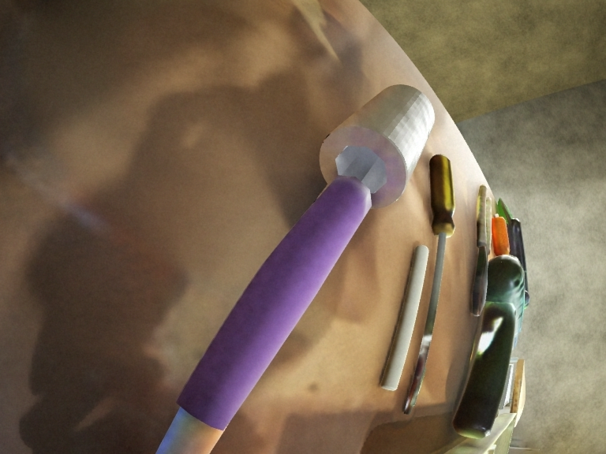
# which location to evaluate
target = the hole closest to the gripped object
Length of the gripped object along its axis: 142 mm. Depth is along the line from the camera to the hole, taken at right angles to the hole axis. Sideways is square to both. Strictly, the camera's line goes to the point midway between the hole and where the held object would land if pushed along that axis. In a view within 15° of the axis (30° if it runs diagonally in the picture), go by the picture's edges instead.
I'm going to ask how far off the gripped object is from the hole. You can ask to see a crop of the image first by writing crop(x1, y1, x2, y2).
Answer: crop(170, 50, 430, 310)
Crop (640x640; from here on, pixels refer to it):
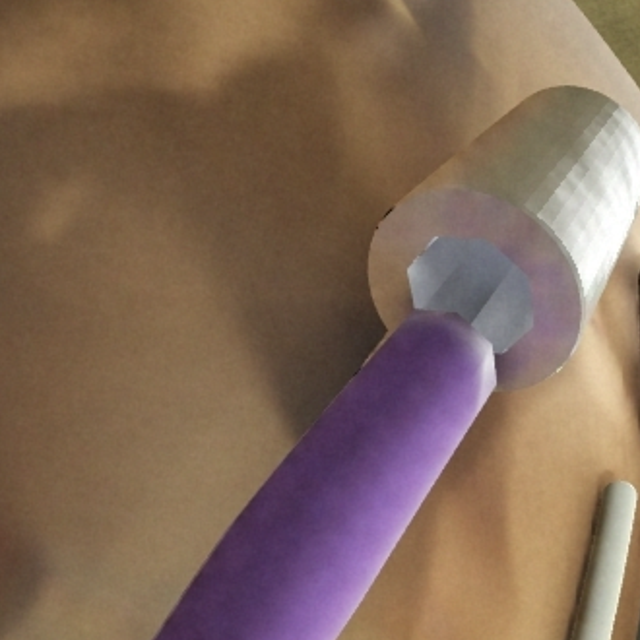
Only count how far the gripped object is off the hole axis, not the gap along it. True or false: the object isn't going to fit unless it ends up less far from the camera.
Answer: True
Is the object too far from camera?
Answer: Yes
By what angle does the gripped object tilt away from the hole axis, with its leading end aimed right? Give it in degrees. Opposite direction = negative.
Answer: -0.3
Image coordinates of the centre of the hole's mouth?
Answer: (469, 297)
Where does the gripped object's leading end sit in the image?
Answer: (443, 357)
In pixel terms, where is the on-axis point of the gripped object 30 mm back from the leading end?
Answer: (300, 552)
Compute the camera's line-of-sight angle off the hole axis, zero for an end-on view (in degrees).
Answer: 36.7°
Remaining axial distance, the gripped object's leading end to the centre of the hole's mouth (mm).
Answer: 1.7 mm
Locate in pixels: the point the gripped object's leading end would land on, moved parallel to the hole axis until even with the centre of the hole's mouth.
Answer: (449, 349)
